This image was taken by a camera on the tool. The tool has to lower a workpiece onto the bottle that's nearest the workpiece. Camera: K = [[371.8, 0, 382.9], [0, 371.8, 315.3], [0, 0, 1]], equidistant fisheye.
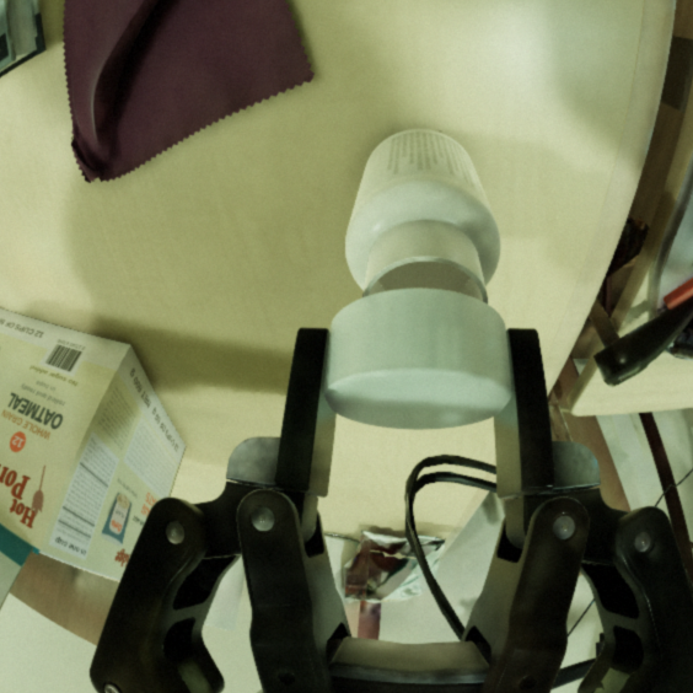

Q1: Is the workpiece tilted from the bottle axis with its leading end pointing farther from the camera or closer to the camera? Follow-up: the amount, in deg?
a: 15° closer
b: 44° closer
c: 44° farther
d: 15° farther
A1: a
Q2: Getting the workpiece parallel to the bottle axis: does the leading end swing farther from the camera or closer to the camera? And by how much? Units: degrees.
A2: Farther, 15°
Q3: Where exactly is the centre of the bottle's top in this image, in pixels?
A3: [425, 309]
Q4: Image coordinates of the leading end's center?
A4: [417, 338]
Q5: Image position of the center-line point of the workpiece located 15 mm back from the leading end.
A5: [417, 394]
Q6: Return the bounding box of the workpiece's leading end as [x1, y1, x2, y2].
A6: [330, 287, 505, 371]
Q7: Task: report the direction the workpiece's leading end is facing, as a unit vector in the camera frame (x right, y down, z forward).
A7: [0.05, -0.86, 0.52]
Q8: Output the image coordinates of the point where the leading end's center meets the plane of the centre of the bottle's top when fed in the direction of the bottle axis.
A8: [417, 313]
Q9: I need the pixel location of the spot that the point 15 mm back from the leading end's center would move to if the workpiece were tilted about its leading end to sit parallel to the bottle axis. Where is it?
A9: [417, 386]
